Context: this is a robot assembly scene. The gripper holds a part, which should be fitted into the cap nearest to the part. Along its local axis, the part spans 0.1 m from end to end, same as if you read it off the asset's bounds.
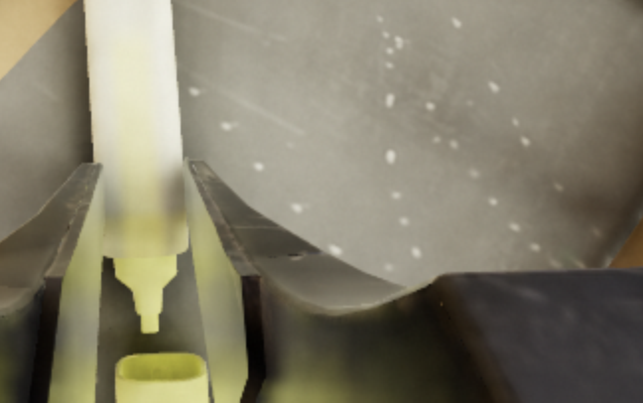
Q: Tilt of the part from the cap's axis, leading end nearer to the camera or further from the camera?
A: Further
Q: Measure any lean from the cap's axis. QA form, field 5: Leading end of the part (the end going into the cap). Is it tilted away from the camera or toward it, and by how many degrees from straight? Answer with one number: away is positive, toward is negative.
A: 9°
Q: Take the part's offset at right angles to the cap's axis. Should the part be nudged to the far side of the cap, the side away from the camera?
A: No
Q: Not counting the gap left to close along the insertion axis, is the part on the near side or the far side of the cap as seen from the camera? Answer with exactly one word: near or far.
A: far
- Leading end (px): (150, 331)
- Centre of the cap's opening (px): (160, 366)
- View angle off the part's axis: 60°
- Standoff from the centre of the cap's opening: 8 mm
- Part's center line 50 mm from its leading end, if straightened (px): (138, 139)
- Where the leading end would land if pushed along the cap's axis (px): (152, 363)
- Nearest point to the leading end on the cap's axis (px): (158, 334)
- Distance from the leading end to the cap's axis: 3 mm
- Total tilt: 9°
